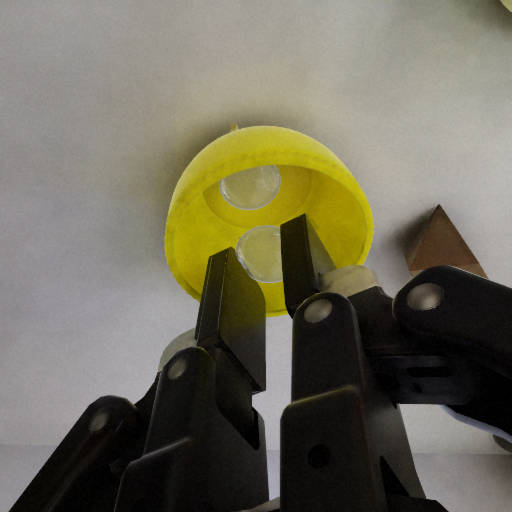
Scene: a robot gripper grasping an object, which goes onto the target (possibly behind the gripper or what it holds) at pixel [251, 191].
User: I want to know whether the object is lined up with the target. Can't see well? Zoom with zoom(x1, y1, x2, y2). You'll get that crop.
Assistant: zoom(190, 140, 350, 300)
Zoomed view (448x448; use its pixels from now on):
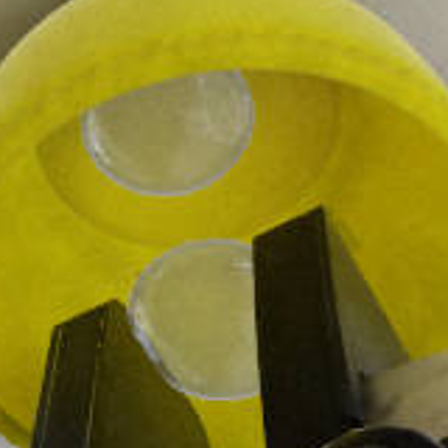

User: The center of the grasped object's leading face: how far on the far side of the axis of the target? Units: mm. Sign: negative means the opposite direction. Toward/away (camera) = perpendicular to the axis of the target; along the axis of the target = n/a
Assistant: 8.4

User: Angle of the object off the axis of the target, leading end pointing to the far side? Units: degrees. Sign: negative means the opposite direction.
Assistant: 3.1

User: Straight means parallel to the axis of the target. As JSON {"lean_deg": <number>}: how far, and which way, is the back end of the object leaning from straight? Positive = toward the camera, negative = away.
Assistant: {"lean_deg": 3.1}

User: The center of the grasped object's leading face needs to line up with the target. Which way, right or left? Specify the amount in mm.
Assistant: 1.5 mm left

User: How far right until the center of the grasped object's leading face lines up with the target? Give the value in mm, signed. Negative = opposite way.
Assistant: -1.5

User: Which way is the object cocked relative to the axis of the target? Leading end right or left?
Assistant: right

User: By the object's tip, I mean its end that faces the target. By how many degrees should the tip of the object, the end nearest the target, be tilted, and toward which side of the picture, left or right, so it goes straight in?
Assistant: 3.1° to the left

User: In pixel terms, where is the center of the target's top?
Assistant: x=172, y=144

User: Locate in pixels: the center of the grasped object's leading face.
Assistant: x=217, y=307

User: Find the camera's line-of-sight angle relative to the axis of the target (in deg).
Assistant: 33.6

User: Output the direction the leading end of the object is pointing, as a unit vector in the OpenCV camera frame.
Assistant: [-0.05, -0.63, 0.78]

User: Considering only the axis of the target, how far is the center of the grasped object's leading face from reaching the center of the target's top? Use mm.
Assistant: 19.0 mm

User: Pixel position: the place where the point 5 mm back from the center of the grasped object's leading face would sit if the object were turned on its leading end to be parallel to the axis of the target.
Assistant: x=223, y=338

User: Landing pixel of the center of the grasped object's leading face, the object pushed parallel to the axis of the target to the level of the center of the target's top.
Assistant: x=196, y=201
